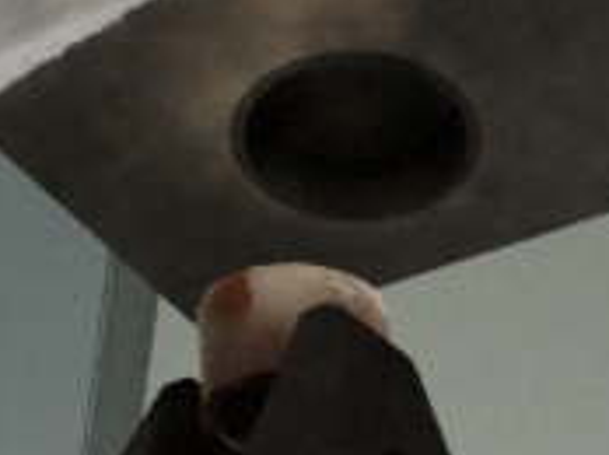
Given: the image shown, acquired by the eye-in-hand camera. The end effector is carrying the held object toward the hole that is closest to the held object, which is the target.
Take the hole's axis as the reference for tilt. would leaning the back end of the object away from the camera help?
no
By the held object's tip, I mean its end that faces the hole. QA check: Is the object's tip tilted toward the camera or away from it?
The tip is tilted 4° toward the camera.
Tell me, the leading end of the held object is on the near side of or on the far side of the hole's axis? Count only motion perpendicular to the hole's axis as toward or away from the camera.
Far side
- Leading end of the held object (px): (292, 312)
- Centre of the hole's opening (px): (356, 142)
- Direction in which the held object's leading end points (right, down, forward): [-0.04, -0.90, 0.43]
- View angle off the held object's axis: 60 degrees
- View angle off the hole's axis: 49 degrees
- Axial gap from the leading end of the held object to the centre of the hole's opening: 18.7 mm
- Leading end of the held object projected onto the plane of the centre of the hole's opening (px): (290, 170)
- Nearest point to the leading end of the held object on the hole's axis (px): (363, 286)
